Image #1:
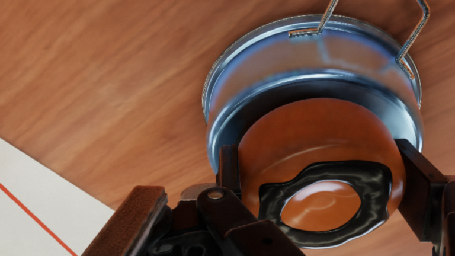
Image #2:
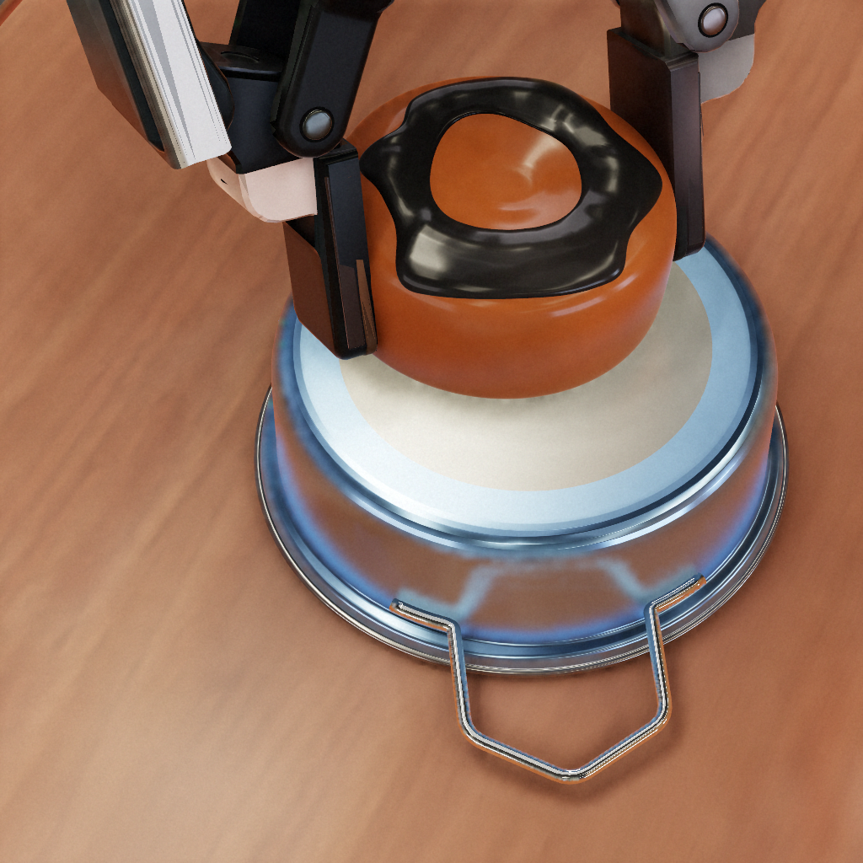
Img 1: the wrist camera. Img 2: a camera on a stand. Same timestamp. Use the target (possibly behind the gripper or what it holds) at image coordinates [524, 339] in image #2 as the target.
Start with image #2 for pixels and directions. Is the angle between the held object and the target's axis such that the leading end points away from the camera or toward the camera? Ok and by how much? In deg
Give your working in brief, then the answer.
If it were straight, the held object would be seen about 41° from end-on
It's seen about 45° from end-on
Its tail end leans 45 - 41 = 4° away from the camera, so its leading end points toward the camera
Answer: 4° toward

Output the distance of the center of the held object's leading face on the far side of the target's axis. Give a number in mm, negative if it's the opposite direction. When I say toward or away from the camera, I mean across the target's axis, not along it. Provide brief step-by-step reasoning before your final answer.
Image #2: leading end at (492, 280), target at (524, 339)
Image #1: leading end at (311, 154), target at (311, 159)
Let g be the gap along the axis, d the offset away from image #2's camera, and s the offset to the right in image #2
s ≈ -5.9 mm
In image #2 it looks 10.1 mm out along the axis: 0.64 g + 0.77 d + 0.01 s = 10.1
In image #1 it looks -1.9 mm out along the axis: 0.74 g - 0.54 d + 0.4 s = -1.9
Solving: g = 6.4 mm, d = 7.9 mm
Answer: 7.9
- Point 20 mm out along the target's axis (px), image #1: (315, 198)
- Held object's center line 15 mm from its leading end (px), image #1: (317, 184)
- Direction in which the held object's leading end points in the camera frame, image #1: [-0.01, -0.67, 0.74]
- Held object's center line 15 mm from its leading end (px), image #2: (499, 218)
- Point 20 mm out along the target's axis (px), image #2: (527, 263)
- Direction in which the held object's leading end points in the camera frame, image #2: [-0.07, 0.65, 0.76]
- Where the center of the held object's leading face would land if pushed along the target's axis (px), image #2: (491, 304)
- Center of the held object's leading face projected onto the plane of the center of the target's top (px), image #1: (310, 143)
